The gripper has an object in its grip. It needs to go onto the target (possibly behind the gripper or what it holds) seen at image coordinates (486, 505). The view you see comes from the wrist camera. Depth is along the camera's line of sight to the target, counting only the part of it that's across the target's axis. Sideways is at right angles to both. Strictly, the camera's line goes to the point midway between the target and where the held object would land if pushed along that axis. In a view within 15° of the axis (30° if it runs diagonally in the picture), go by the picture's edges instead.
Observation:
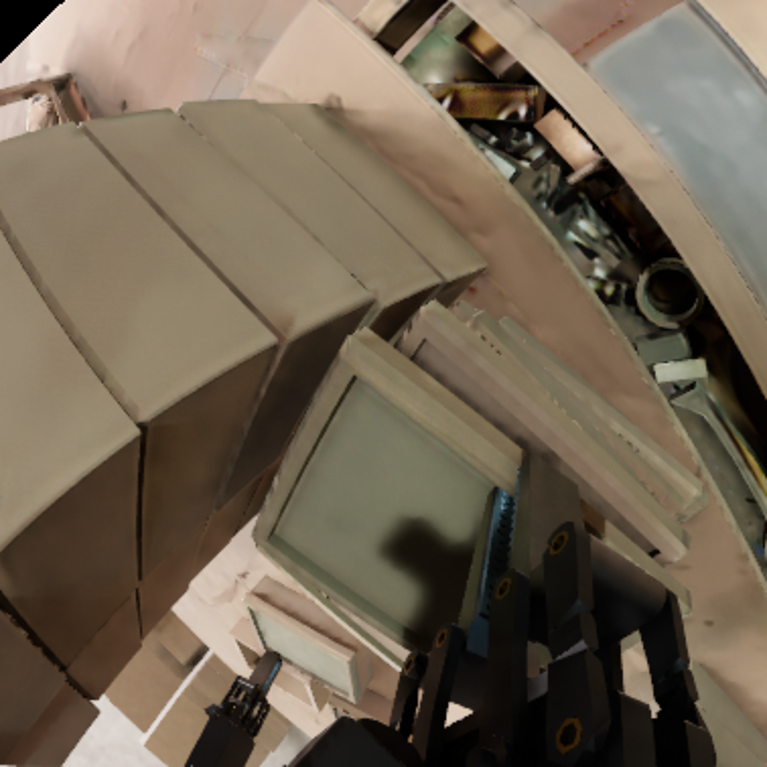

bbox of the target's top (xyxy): [329, 311, 685, 637]
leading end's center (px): [454, 556]
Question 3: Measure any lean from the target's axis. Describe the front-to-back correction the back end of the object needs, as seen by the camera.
Leaning away from the camera
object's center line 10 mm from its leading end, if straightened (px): [444, 571]
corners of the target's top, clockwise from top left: [419, 311], [685, 555], [534, 637], [329, 467]
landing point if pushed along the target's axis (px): [492, 500]
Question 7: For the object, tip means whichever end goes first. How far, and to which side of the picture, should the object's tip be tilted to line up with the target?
6° to the right
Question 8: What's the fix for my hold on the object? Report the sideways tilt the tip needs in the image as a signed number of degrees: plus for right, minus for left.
6°
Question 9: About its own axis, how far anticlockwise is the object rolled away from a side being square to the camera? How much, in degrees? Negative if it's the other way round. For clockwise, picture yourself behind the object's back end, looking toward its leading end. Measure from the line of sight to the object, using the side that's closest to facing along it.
-16
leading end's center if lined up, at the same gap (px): [449, 562]
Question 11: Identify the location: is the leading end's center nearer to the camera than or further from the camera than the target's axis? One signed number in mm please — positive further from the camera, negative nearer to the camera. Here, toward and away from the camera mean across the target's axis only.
-5.6
